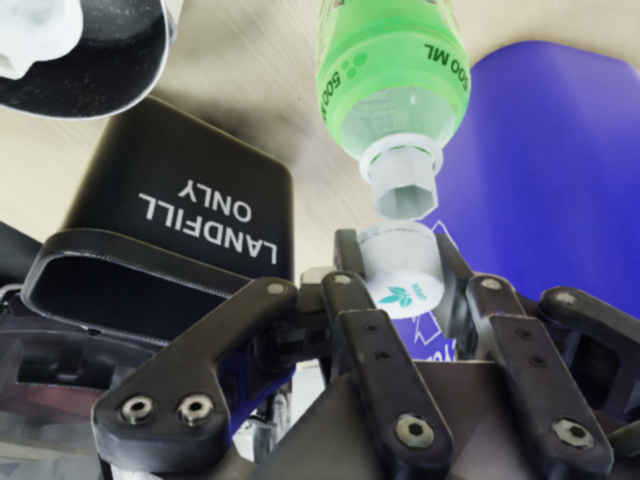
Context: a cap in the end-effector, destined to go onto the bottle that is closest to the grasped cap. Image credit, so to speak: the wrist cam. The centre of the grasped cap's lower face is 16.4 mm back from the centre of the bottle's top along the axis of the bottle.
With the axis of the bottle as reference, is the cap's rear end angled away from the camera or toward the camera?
toward
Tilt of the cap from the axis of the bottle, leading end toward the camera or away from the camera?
away
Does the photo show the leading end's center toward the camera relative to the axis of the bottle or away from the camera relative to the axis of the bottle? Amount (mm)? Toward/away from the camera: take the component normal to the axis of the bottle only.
2.5 mm away
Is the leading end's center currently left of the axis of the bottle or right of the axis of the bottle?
left
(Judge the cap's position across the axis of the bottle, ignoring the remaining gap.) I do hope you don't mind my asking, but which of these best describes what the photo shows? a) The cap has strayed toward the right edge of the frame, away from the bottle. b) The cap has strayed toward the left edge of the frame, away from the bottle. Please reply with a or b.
b
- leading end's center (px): (393, 246)
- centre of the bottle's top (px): (405, 203)
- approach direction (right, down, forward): [0.01, -0.84, 0.54]
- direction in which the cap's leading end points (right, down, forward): [0.00, -0.78, 0.63]
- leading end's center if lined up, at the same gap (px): (409, 241)
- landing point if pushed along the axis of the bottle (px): (389, 209)
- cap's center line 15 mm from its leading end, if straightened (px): (396, 284)
